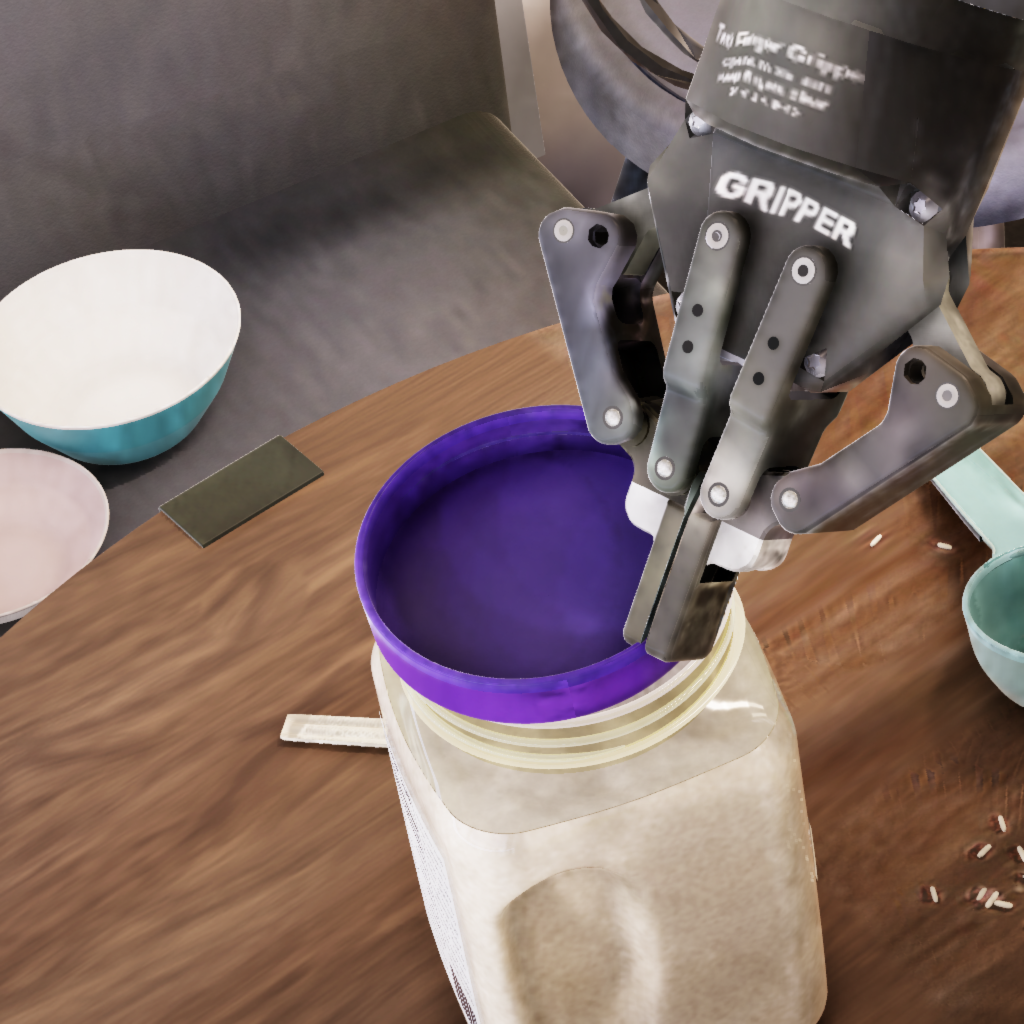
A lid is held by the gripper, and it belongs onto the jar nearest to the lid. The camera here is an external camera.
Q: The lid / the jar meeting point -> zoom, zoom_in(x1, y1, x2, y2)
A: zoom_in(210, 280, 790, 860)
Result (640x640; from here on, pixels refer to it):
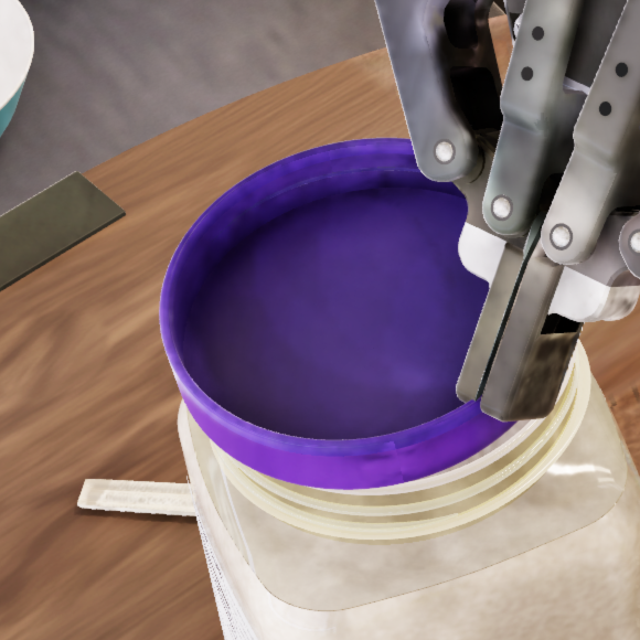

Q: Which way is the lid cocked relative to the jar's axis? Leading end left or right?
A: Right

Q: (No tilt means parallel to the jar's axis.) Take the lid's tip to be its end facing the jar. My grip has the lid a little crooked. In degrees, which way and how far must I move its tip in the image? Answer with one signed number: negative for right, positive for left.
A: 2°

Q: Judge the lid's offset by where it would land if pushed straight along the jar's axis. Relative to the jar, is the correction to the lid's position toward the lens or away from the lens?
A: Away from the lens

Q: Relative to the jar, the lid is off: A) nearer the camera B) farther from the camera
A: A

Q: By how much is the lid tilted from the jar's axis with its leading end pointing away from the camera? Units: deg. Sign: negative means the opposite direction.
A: +4

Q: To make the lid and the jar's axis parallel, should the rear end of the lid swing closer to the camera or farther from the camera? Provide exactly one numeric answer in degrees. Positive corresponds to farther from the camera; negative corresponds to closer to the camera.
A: +4

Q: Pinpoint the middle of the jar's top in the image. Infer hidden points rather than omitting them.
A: [389, 351]

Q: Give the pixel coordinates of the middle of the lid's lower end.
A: [369, 334]

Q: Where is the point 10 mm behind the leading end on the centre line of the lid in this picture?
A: [363, 306]

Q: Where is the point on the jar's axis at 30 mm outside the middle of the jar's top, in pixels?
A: [372, 258]

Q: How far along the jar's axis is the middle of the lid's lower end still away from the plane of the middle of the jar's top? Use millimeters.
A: 13.8 mm

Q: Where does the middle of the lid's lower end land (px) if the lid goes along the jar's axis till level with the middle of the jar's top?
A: [377, 376]

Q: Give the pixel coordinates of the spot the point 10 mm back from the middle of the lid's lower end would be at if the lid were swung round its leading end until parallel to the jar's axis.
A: [364, 303]
